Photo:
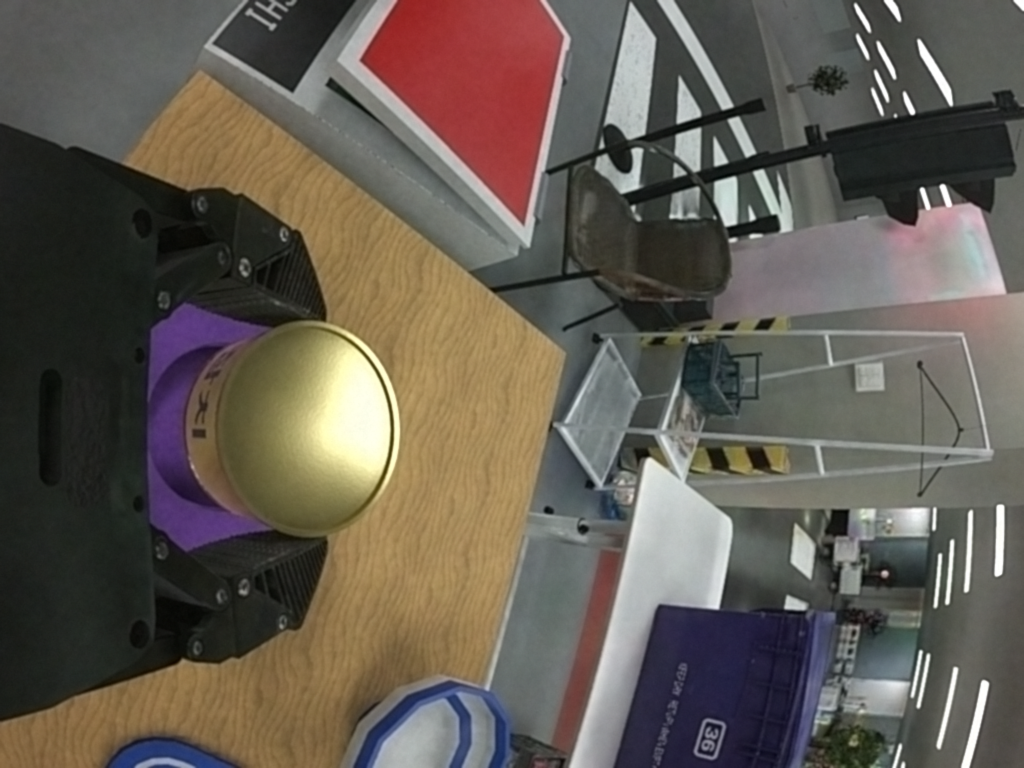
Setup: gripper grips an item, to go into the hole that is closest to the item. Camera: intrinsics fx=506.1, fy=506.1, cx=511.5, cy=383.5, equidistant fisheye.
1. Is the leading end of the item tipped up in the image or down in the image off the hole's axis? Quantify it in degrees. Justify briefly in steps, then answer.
Leading end at (267, 428)
30 mm back along its center line: (303, 428)
If it were straight, that would be at (295, 429)
The difference has a component of 1.1 px up in the image
At about 2.82 px/mm, that's 1.1 / 2.82 = 0.4 mm
Its tail end leans asin(0.4 / 30) = 1° that way, so its leading end points down in the image
=> down, 1°
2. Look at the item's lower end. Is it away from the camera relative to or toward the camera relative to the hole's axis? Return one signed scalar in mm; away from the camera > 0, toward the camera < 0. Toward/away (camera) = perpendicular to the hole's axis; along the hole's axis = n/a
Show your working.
Leading end at (267, 428), hole at (226, 427)
Gap along the axis ≈ 34.1 mm
Pushed straight in, it lands at (243, 427)
Its miss has a component of 17.2 px away from the camera
Scale that way ≈ 2.0 px/mm
Offset = 17.2 / 2.0 = 8.6 mm
=> 8.6
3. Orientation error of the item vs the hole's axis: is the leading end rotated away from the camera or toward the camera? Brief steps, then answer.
If it were straight, the item would be seen about 20° from end-on
It's seen about 26° from end-on
Its tail end leans 26 - 20 = 6° away from the camera, so its leading end points toward the camera
=> toward
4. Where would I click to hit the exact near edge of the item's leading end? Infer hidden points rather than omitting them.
(181, 424)
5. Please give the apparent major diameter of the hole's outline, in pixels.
169 px
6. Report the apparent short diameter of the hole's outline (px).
154 px
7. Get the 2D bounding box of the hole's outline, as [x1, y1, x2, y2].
[145, 342, 300, 511]
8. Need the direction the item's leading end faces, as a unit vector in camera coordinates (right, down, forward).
[-0.81, 0.07, 0.59]
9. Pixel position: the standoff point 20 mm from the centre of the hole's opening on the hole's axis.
(238, 427)
